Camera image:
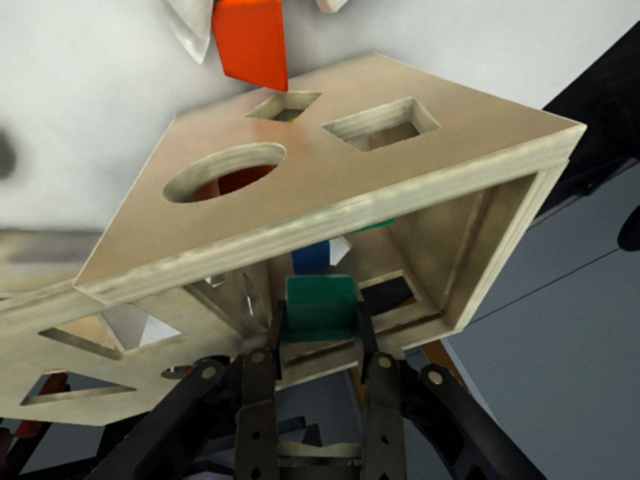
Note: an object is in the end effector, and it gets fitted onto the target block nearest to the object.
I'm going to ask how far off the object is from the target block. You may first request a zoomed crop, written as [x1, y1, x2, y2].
[240, 200, 410, 370]
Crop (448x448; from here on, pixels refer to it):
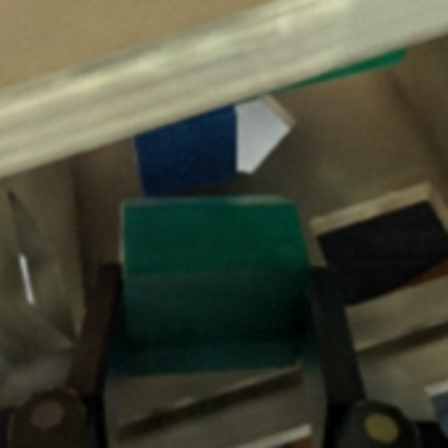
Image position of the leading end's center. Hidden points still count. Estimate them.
(198, 214)
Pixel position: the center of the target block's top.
(188, 159)
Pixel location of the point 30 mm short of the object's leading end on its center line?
(211, 325)
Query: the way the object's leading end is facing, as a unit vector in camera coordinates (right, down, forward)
[-0.11, -0.73, 0.68]
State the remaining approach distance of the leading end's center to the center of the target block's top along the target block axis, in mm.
20.9 mm
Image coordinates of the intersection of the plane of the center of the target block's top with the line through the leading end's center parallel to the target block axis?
(182, 154)
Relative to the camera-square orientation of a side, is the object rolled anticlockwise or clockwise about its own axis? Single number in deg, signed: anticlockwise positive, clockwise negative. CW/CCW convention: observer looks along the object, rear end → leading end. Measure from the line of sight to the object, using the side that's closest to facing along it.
-10
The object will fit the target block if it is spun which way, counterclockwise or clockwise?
counterclockwise
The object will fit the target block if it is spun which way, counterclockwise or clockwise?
counterclockwise
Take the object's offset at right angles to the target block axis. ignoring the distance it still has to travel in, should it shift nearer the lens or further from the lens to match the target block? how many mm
further from the lens, 2.9 mm
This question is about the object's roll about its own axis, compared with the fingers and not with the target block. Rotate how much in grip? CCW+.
+7°
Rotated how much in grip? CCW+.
-7°
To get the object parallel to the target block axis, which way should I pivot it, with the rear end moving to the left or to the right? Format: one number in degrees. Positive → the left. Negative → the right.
-7
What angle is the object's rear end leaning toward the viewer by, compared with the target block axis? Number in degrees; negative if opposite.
-1
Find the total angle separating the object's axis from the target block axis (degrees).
7°
